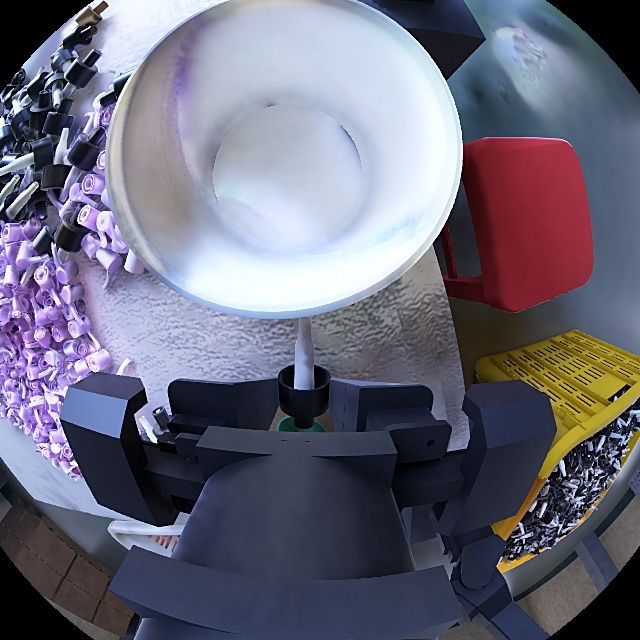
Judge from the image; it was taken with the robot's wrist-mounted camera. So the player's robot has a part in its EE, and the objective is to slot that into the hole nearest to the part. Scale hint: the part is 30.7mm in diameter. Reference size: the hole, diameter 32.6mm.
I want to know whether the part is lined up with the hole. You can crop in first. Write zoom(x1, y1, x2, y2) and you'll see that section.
zoom(220, 280, 430, 490)
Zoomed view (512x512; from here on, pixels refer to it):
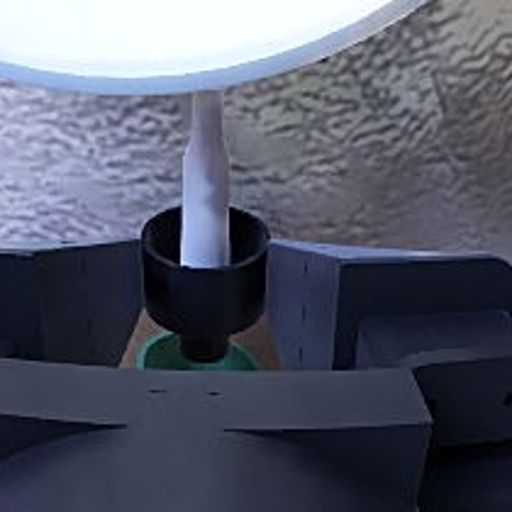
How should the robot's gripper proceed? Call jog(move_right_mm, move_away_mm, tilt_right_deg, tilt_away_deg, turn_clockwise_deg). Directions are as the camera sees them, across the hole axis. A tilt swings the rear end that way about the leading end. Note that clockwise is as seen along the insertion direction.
jog(1.1, 2.1, 12, 3, 0)
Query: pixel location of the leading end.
x=204, y=347
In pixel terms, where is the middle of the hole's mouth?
x=201, y=370
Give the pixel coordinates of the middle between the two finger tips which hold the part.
x=214, y=252
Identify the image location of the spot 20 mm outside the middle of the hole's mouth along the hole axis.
x=218, y=314
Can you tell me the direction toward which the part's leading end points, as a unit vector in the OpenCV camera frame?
[-0.04, 0.94, 0.33]
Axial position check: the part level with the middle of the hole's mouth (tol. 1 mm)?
no
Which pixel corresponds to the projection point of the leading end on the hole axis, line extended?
x=209, y=343
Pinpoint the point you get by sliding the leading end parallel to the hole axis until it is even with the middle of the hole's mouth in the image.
x=196, y=373
